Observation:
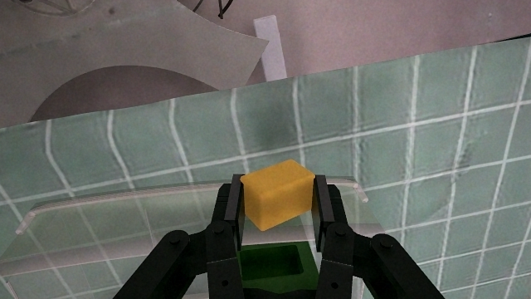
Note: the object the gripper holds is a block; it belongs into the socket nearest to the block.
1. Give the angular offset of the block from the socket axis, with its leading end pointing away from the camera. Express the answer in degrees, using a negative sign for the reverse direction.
-0.6

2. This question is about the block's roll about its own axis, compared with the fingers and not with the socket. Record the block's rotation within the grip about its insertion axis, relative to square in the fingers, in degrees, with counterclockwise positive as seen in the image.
+35.1°

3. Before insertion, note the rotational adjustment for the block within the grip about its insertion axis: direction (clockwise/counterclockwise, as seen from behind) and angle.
Clockwise, 35.1°

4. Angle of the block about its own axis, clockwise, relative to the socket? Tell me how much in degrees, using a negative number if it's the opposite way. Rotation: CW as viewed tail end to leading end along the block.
-26.1

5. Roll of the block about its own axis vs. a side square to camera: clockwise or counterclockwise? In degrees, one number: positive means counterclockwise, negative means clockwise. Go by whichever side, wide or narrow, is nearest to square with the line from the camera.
35.4

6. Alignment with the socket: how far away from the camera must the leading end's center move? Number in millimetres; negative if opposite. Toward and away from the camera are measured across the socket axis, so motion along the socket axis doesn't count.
-5.0

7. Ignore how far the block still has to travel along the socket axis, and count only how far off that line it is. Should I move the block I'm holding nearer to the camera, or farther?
I should move it nearer.

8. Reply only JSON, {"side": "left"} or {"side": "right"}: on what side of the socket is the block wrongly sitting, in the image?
{"side": "right"}

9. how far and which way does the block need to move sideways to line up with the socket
4.9 mm left

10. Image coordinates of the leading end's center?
(277, 210)

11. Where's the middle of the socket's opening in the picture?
(270, 261)

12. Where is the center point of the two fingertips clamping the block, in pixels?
(278, 193)

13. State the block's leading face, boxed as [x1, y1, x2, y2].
[240, 191, 314, 233]

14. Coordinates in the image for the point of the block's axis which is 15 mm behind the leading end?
(277, 188)

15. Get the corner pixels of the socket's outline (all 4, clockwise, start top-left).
(239, 250), (296, 244), (304, 273), (241, 281)

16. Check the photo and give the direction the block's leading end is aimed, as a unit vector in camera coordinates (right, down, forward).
[0.01, 0.89, 0.46]

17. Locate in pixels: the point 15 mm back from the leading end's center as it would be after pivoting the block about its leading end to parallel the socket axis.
(277, 188)

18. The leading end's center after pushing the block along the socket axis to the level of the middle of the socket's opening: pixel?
(278, 255)
